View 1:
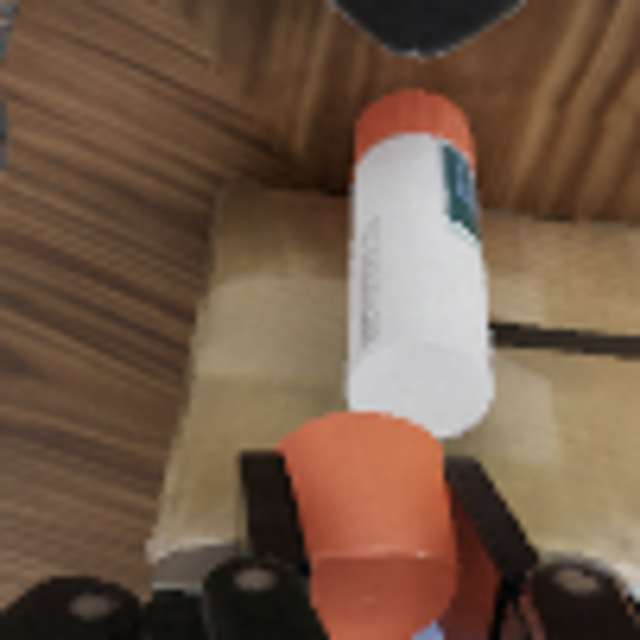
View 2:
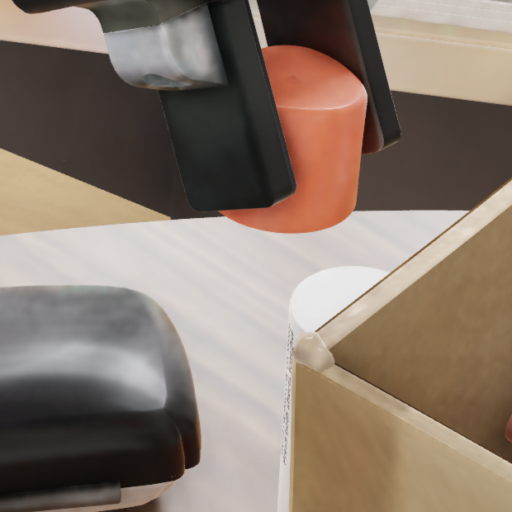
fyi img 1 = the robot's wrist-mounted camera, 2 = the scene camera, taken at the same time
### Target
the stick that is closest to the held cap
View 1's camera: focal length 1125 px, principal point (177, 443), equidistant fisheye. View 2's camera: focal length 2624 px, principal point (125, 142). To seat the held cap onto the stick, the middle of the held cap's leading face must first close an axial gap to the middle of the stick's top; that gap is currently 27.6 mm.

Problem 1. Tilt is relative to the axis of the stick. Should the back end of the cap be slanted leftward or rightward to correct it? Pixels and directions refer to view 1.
It should be slanted leftward.

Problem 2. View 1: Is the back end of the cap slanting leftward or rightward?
It slants rightward.

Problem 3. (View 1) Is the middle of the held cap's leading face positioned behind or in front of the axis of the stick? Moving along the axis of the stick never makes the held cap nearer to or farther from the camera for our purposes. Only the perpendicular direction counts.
in front

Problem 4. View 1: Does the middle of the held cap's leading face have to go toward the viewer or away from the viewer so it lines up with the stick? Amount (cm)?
1.24 cm away

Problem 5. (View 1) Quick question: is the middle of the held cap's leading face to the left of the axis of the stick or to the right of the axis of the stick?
left

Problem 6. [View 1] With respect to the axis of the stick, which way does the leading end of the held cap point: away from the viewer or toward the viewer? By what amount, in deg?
1 deg away
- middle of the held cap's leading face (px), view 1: (355, 470)
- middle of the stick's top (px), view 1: (419, 393)
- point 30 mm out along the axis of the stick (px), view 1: (420, 531)
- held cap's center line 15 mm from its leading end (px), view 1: (362, 550)
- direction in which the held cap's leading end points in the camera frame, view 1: [0.03, -0.76, 0.65]
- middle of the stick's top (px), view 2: (358, 307)
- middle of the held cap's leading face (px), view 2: (280, 195)
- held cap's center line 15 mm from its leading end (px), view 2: (288, 124)
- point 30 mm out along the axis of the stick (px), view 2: (367, 179)
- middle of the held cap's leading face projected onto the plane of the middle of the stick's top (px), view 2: (274, 312)
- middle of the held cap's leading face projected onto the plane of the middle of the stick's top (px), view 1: (360, 343)
